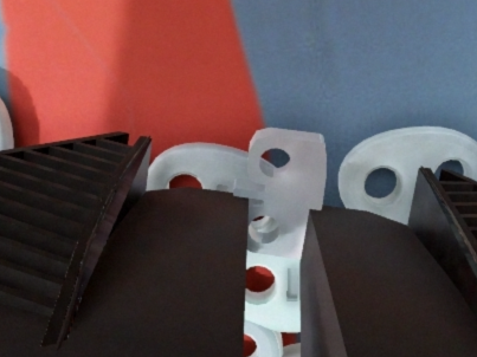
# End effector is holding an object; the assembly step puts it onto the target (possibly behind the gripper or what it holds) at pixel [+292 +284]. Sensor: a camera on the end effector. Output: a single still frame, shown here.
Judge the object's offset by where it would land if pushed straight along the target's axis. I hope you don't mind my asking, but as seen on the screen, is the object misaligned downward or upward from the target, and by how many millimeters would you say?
Upward, 15 mm

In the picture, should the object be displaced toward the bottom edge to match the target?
Yes

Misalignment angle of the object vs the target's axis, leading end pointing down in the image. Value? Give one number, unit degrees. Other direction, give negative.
-15

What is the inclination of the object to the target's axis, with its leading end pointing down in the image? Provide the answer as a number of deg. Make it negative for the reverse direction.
-15

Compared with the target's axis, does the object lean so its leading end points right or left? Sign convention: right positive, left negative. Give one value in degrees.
2

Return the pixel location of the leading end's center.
[278, 187]

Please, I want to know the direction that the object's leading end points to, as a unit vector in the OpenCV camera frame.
[0.01, -0.34, 0.94]

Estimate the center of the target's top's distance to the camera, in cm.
13.2 cm

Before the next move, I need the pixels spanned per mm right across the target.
6.8

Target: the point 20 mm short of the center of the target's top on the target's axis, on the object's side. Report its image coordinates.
[298, 332]

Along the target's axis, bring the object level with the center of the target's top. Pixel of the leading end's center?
[277, 182]
